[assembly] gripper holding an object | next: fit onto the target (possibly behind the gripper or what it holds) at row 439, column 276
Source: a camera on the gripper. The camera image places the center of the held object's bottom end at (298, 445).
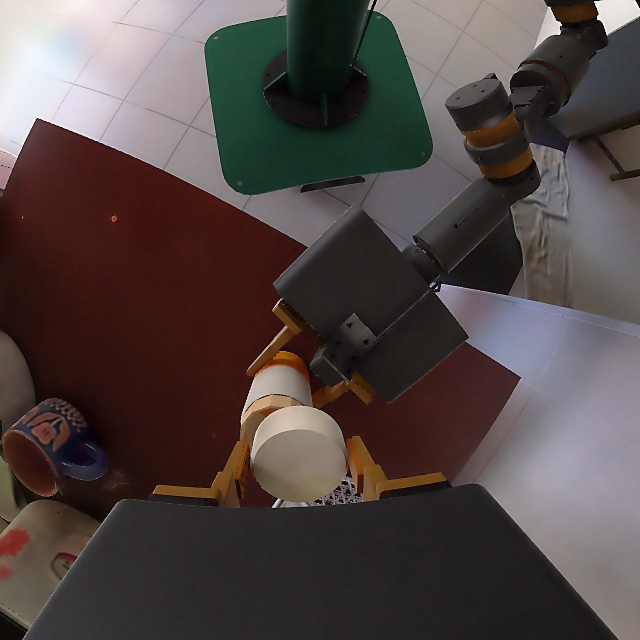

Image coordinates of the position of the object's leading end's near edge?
(300, 405)

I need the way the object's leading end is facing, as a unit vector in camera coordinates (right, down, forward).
[-0.07, -0.18, 0.98]

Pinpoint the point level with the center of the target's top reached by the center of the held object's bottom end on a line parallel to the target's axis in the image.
(298, 429)

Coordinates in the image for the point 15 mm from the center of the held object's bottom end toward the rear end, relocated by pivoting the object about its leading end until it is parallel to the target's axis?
(299, 459)

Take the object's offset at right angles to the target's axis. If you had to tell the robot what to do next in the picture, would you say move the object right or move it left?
I'd say move it left.

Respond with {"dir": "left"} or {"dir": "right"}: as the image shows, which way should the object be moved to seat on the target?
{"dir": "left"}

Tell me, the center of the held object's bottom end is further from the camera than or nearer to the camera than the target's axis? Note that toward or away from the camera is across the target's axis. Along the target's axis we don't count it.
Nearer

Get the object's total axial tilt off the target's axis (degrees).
1

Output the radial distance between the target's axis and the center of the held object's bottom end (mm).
15.7
